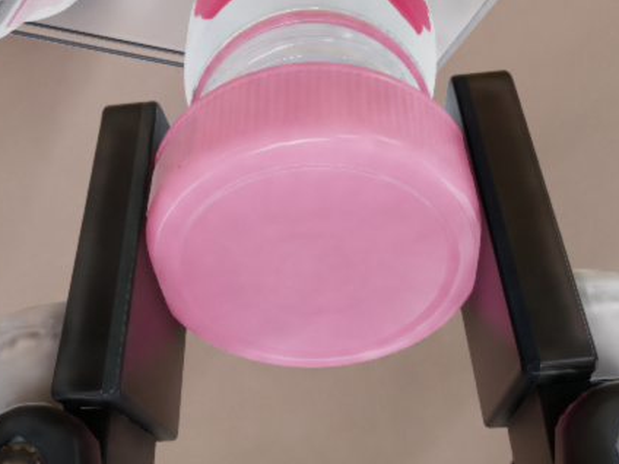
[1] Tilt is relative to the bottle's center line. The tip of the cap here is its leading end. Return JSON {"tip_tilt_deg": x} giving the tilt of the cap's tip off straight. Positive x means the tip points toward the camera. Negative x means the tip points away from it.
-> {"tip_tilt_deg": 15}
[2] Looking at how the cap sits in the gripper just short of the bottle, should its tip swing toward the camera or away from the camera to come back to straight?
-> Its tip should swing 15° away from the camera.
